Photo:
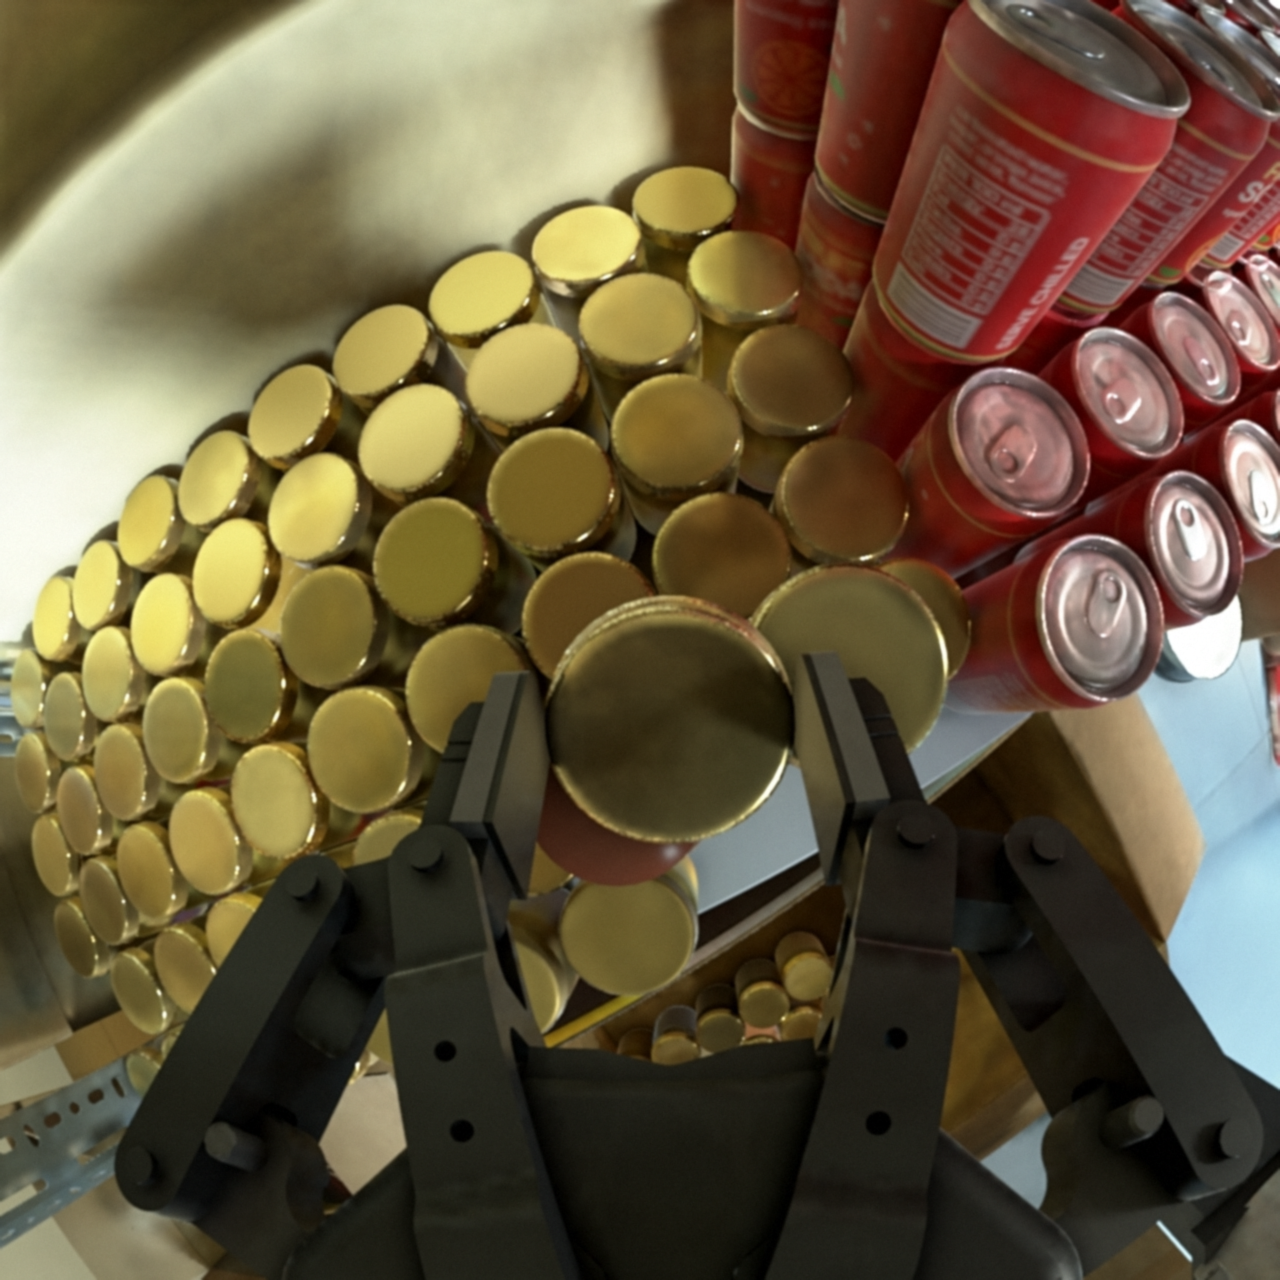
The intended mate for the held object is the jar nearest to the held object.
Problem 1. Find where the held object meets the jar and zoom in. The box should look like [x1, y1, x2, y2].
[460, 400, 970, 910]
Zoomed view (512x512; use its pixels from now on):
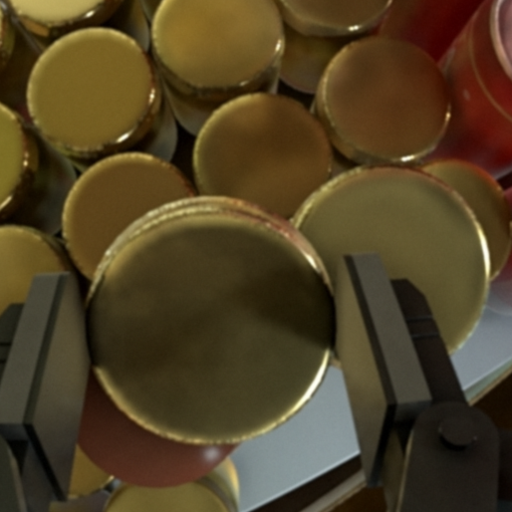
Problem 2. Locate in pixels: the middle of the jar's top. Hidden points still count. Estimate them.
(153, 397)
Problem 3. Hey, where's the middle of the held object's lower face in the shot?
(211, 318)
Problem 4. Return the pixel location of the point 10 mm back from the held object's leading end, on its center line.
(210, 335)
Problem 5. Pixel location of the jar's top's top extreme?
(153, 302)
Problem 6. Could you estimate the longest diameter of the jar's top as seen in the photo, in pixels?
189
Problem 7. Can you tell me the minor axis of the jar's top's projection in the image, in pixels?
180
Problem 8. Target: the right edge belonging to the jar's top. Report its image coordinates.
(249, 398)
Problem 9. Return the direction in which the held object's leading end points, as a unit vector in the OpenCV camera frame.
[0.05, -0.20, 0.98]
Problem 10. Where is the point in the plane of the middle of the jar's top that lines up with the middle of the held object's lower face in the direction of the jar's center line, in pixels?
(213, 318)
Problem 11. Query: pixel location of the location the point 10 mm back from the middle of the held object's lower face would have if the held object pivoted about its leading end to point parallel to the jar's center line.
(208, 319)
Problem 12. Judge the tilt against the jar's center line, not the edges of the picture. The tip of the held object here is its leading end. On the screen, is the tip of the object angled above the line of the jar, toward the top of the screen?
Yes
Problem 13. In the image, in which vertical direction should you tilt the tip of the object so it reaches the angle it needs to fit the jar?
Down
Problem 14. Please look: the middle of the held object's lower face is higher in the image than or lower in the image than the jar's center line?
Higher
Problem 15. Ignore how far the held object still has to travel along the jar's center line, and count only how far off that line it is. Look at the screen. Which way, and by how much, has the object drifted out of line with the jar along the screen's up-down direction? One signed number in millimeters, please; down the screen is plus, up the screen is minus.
-18.3 mm
